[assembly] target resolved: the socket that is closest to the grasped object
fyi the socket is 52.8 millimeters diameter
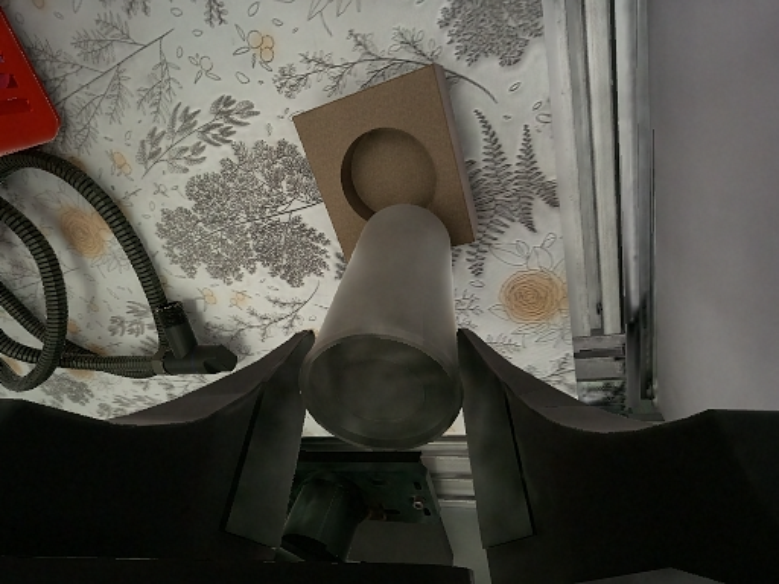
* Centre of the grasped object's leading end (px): (404, 246)
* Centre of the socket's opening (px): (387, 180)
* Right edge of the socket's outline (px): (436, 183)
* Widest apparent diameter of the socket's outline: 102 px
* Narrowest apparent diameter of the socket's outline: 94 px
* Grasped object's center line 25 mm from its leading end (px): (401, 267)
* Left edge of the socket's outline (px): (340, 177)
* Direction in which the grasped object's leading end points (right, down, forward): [0.10, -0.51, 0.85]
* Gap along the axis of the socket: 7.3 mm
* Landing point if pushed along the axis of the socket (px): (407, 242)
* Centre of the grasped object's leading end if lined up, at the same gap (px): (383, 183)
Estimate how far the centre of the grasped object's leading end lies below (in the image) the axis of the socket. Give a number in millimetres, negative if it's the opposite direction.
34.0
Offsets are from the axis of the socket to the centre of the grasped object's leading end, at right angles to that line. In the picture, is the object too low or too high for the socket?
It's too low in the picture.
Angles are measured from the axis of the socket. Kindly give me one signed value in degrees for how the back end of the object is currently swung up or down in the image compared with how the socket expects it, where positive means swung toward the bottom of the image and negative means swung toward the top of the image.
+3°
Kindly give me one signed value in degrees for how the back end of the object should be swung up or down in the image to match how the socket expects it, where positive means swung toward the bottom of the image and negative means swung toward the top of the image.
-3°
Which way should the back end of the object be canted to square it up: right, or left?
It should be canted left.
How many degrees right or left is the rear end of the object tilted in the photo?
8° right.
